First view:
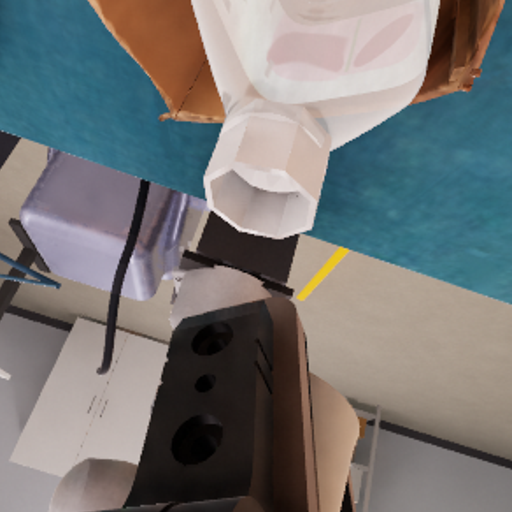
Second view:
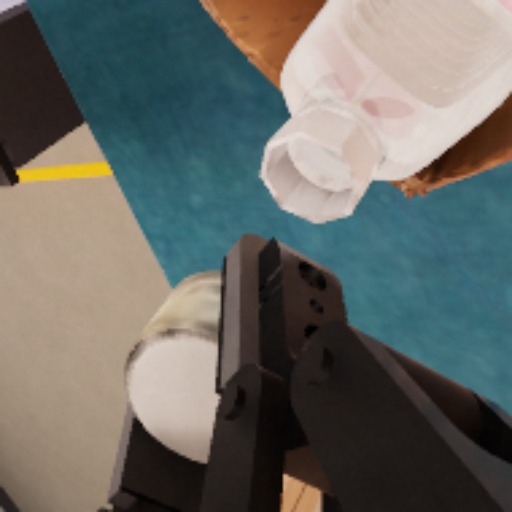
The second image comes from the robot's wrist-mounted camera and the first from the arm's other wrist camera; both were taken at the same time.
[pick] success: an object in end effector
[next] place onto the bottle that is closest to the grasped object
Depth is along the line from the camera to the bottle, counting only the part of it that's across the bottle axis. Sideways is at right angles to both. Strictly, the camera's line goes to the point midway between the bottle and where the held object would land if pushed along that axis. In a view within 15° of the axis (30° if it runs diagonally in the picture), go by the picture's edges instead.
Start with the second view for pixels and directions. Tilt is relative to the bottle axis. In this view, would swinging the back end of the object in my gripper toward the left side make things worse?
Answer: No
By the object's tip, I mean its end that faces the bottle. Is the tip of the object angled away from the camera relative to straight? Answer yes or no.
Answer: yes
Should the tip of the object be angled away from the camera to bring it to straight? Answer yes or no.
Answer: no
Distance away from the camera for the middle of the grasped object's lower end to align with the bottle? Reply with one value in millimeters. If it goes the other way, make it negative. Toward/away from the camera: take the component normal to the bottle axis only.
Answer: -15.5
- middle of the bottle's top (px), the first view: [258, 204]
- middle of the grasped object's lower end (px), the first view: [276, 406]
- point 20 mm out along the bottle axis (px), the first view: [233, 283]
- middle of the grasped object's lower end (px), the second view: [230, 337]
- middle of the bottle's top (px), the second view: [307, 179]
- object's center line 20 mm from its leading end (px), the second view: [198, 396]
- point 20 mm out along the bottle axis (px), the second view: [271, 226]
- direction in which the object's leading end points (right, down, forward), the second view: [0.35, -0.34, 0.87]
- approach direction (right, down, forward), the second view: [0.52, -0.52, 0.68]
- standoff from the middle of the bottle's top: 39.2 mm
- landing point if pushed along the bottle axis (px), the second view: [303, 232]
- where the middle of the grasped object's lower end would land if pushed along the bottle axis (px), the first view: [315, 242]
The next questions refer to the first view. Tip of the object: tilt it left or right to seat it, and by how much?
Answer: Left by 8°
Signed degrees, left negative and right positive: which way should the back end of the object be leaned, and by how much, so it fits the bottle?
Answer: +8°
